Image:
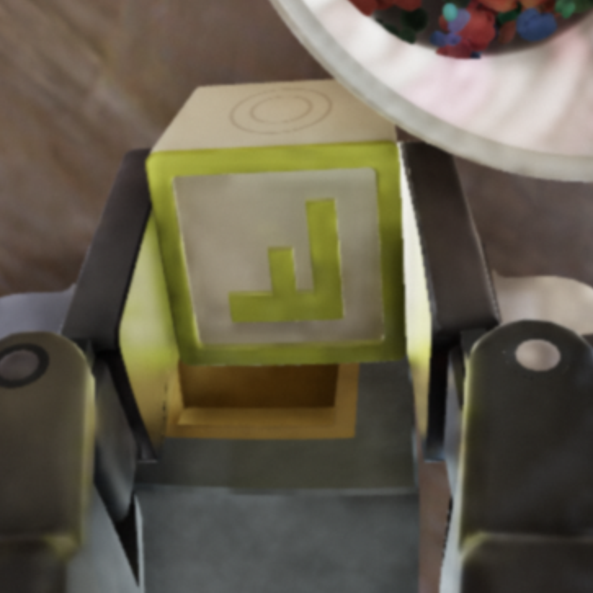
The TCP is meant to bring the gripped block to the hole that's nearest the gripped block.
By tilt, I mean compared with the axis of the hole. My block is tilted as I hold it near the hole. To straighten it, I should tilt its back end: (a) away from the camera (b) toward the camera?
a
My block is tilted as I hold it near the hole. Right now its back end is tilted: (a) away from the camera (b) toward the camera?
b
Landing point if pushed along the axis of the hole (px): [305, 372]
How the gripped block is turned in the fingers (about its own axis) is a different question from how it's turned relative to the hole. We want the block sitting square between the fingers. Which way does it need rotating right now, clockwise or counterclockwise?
It needs rotating counterclockwise, by 3°.
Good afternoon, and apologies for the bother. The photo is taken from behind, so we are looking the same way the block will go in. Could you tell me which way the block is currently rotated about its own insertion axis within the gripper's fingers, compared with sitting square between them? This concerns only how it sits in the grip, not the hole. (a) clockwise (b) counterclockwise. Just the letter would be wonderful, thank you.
a
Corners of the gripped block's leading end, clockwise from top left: [217, 256], [395, 250], [407, 362], [180, 366]
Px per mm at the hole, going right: 6.6
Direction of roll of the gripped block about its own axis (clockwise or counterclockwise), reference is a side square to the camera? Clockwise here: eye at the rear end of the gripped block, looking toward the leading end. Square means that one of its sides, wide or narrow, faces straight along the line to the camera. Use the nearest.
Clockwise
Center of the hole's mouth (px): [240, 368]
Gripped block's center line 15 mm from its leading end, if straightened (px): [291, 204]
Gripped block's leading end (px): [299, 303]
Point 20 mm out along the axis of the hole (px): [226, 246]
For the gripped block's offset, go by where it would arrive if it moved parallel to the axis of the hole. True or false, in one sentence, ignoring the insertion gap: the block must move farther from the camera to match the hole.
True, it must move farther from the camera.
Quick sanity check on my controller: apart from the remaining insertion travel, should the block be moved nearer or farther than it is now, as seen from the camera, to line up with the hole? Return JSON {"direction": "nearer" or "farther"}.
{"direction": "farther"}
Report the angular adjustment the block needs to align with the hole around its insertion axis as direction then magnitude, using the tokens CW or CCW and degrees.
CW 2
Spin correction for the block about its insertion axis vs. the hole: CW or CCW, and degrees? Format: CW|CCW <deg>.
CW 2
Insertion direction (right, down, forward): [0.07, 0.98, 0.17]
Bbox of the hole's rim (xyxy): [115, 320, 343, 425]
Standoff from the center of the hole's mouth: 11.4 mm
